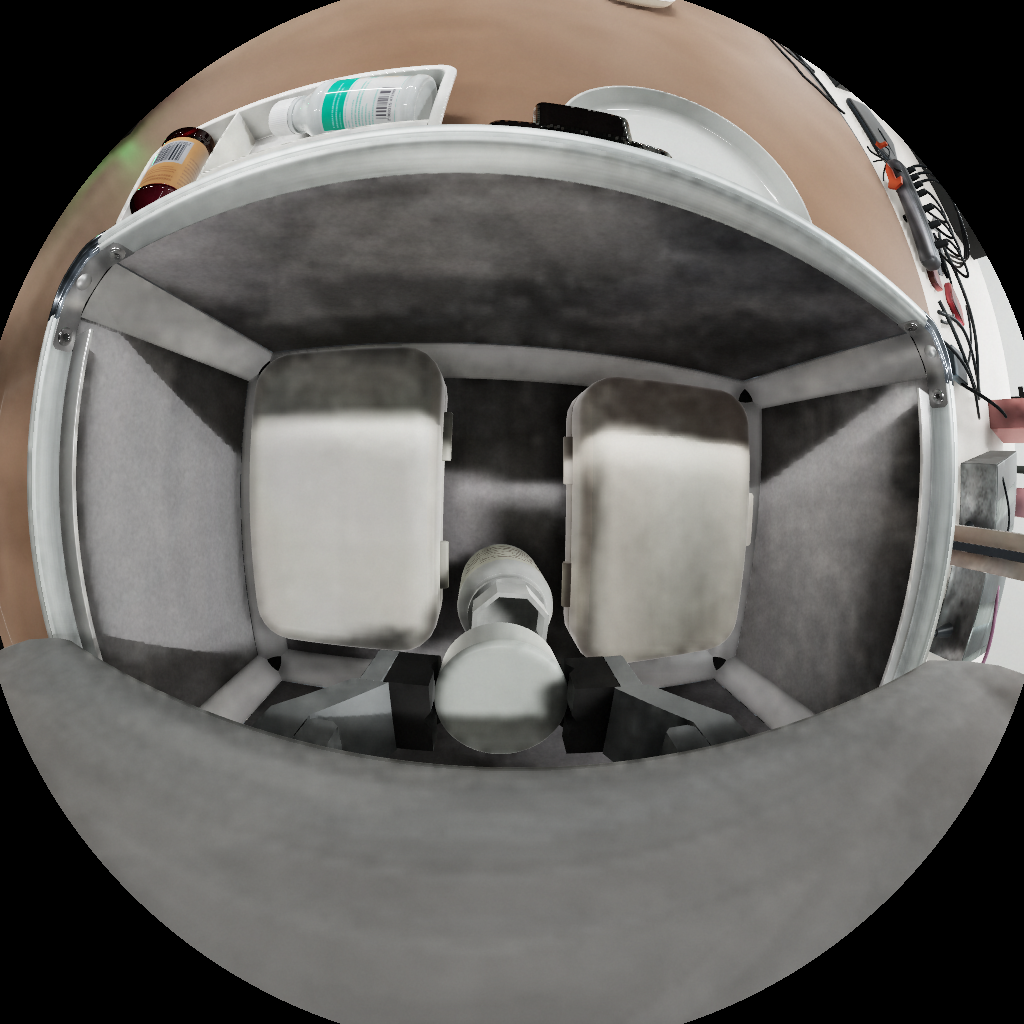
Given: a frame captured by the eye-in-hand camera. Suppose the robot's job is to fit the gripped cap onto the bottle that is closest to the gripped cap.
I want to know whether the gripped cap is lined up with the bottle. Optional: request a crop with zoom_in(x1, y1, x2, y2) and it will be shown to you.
zoom_in(380, 540, 630, 790)
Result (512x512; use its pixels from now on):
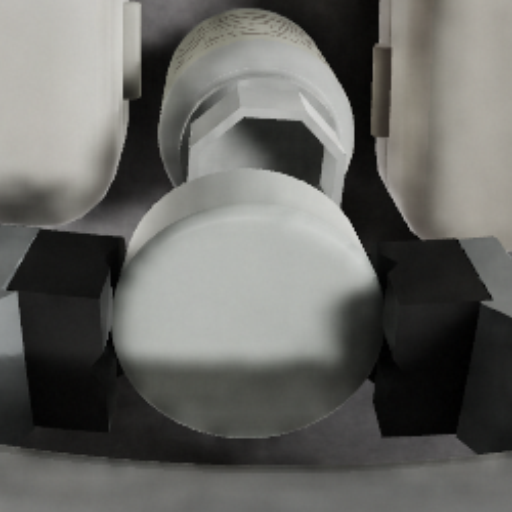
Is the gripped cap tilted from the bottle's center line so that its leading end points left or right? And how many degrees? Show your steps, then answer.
Leading end at [244, 280]
10 mm back along its center line: [248, 317]
If it were straight, that would be at [249, 324]
The difference has a component of 0.5 px left
At about 9.07 px/mm, that's 0.5 / 9.07 = 0.1 mm
Its rear end leans asin(0.1 / 10) = 1° that way, so its leading end points right
Answer: Right, 1°
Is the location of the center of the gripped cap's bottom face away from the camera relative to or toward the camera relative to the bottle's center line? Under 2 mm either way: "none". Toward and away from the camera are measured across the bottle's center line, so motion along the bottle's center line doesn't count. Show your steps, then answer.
Leading end at [244, 280], bottle at [266, 182]
Gap along the axis ≈ 19.6 mm
Pushed straight on, it lands at [237, 212]
Its miss has a component of 25.8 px away from the camera
Scale that way ≈ 6.16 px/mm
Offset = 25.8 / 6.16 = 4.2 mm
Answer: Away
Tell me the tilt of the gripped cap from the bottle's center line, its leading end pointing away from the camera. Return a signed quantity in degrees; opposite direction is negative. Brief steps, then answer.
If it were straight, the gripped cap would be seen about 31° from end-on
It's seen about 25° from end-on
Its rear end leans 31 - 25 = 6° toward the camera, so its leading end points away from the camera
Answer: 6
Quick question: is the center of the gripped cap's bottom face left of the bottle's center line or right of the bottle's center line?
Left
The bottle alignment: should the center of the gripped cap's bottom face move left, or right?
Right
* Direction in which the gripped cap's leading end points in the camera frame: [-0.07, 0.00, 1.00]
